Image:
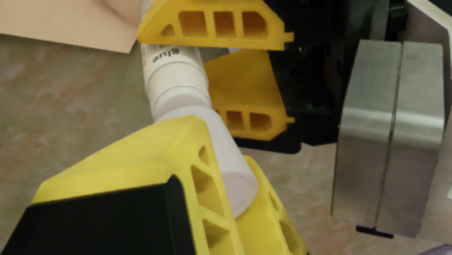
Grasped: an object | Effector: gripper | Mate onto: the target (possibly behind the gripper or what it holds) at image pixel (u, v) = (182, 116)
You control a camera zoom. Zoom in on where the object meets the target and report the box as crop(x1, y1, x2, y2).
crop(80, 20, 260, 200)
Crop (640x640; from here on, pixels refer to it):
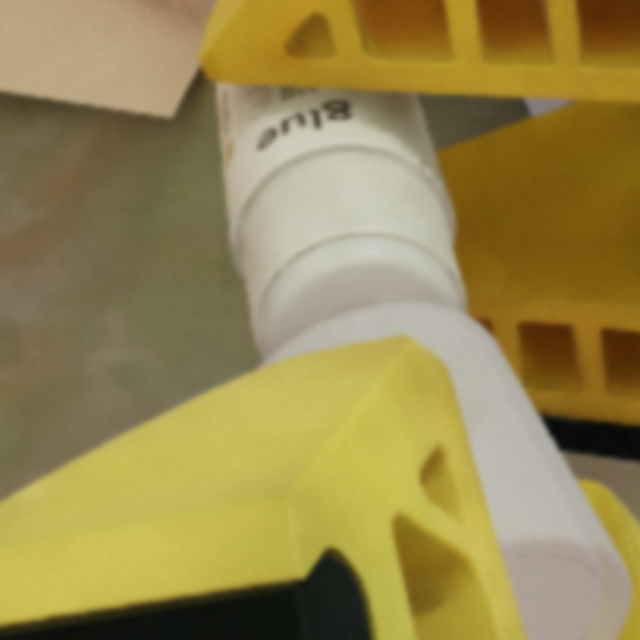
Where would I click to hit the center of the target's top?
(364,340)
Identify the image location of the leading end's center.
(367,413)
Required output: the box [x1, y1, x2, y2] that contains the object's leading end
[222, 299, 504, 515]
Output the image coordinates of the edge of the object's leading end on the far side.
(380,505)
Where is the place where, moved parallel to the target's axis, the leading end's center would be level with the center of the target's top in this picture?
(342,269)
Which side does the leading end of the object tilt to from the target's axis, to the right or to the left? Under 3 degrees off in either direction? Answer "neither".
Left
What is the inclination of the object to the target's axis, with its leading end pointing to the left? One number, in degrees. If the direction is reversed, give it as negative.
+11
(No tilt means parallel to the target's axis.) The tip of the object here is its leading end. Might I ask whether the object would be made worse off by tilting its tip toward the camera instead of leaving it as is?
Yes
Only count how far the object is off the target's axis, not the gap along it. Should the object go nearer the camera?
No
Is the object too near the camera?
Yes
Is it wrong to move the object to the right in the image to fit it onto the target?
No
